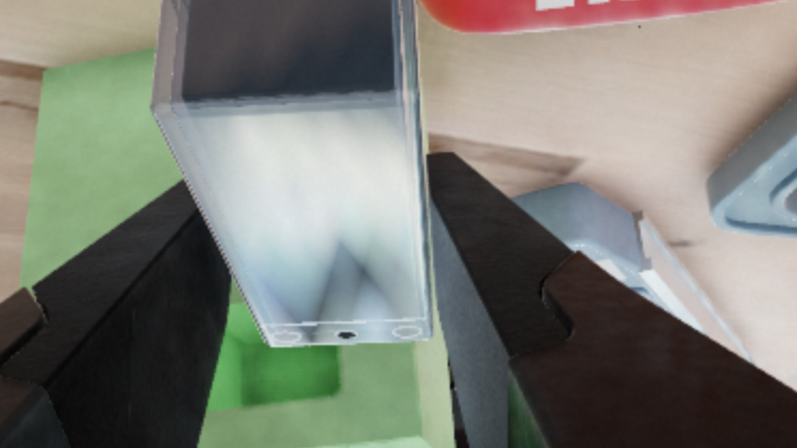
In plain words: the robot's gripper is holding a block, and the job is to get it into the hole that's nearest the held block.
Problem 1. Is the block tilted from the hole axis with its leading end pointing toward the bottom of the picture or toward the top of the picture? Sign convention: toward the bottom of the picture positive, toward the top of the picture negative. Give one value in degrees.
2
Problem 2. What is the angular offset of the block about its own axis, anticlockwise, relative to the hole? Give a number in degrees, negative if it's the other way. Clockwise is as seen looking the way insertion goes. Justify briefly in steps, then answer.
Across its leading end, its midline runs from [267, 295] to [431, 287]
Matched to the hole, that would run from [267, 297] to [431, 285]
So it's rolled about 2° clockwise
Final answer: -2
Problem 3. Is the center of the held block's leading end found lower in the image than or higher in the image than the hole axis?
Higher
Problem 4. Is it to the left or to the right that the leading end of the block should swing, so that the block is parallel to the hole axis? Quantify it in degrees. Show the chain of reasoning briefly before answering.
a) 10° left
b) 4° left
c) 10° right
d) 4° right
Leading end at [349, 291]
50 mm back along its center line: [304, 108]
If it were straight, that would be at [221, 130]
The difference has a component of 80.2 px to the right
At about 9.06 px/mm, that's 80.2 / 9.06 = 8.9 mm
Its back end leans asin(8.9 / 50) = 10° that way, so its leading end points to the left
Final answer: c
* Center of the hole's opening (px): [266, 350]
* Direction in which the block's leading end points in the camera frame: [0.08, 0.48, 0.88]
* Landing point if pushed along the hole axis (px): [383, 334]
